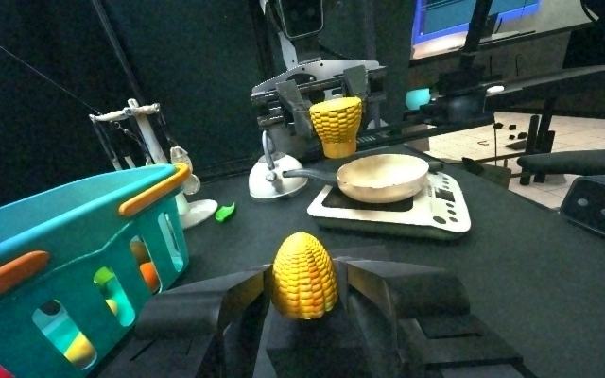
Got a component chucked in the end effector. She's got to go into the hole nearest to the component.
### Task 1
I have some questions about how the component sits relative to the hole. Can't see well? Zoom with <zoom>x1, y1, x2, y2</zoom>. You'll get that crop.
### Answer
<zoom>170, 148, 400, 378</zoom>
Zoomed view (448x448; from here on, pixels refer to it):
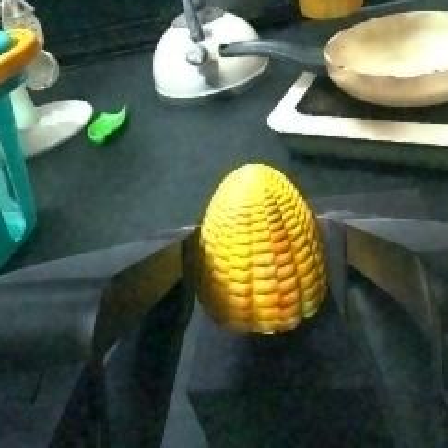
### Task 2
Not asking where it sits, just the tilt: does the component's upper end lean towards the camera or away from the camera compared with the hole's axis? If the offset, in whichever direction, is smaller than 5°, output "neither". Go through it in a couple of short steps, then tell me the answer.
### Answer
If it were straight, the component would be seen about 41° from end-on
It's seen about 50° from end-on
Its upper end leans 50 - 41 = 9° away from the camera, so its leading end points towards the camera
Answer: away
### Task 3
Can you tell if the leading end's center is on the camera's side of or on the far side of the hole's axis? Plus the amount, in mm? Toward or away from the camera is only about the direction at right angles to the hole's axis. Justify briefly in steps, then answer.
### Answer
Leading end at (262, 282), hole at (331, 294)
Gap along the axis ≈ 23.9 mm
Pushed straight in, it lands at (276, 334)
Its miss has a component of 26.6 px towards the camera
Scale that way ≈ 2.74 px/mm
Offset = 26.6 / 2.74 = 9.7 mm
Answer: 9.7 mm to the camera's side
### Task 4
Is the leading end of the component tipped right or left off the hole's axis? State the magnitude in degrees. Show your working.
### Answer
Leading end at (262, 282)
30 mm back along its center line: (254, 193)
If it were straight, that would be at (241, 206)
The difference has a component of 14.6 px right
At about 3.57 px/mm, that's 14.6 / 3.57 = 4.1 mm
Its upper end leans asin(4.1 / 30) = 8° that way, so its leading end points left
Answer: 8° left
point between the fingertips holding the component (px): (256, 225)
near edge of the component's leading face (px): (270, 337)
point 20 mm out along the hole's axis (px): (323, 252)
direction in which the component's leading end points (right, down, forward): [0.08, 0.97, 0.25]
